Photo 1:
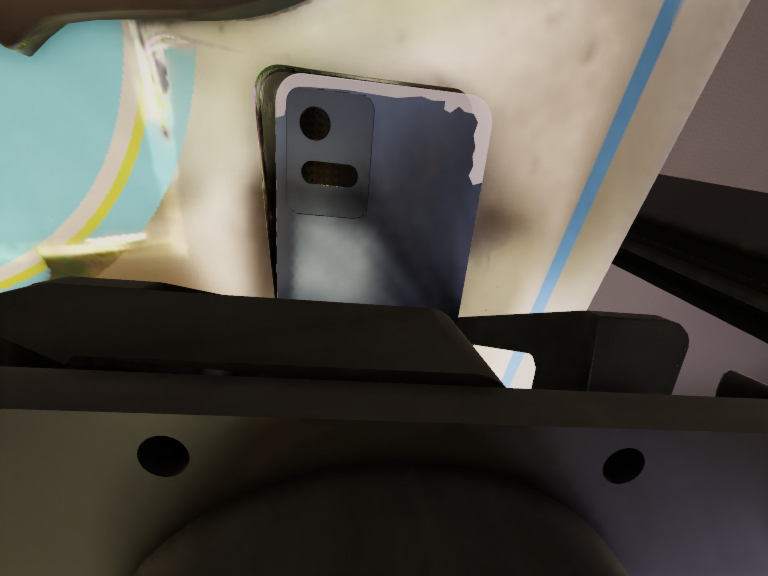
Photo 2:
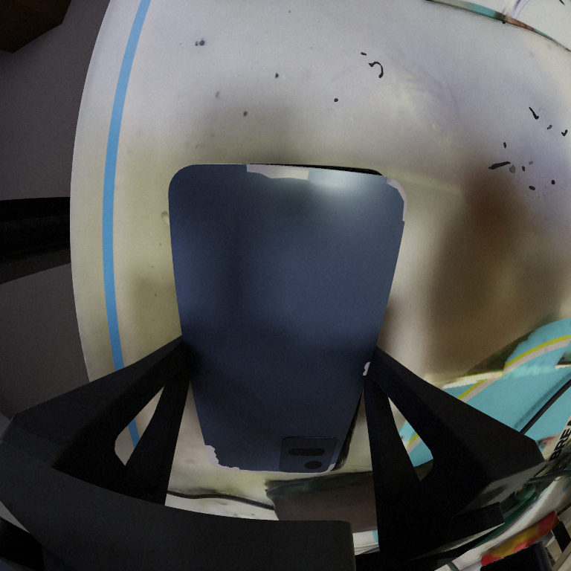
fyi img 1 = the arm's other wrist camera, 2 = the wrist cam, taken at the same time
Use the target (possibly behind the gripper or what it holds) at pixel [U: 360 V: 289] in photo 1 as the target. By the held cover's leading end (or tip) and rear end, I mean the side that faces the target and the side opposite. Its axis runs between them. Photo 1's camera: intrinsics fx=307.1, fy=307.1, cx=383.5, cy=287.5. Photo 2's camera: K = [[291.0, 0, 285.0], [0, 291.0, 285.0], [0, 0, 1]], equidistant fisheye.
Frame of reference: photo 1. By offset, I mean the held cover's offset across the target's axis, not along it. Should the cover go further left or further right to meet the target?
left
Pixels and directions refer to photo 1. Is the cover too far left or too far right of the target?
right
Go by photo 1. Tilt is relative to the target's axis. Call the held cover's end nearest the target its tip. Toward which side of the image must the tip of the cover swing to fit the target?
Left
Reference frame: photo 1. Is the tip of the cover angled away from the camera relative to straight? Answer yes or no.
yes
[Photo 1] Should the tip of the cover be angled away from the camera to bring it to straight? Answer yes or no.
no
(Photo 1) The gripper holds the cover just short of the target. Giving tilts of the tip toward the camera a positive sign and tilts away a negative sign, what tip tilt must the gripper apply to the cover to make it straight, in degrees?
+12.9°
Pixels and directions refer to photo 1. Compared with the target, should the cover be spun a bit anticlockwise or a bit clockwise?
anticlockwise
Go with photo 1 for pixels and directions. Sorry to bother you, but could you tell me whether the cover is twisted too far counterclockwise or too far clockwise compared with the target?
Clockwise
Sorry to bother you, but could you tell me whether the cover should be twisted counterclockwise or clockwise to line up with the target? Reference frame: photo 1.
Counterclockwise
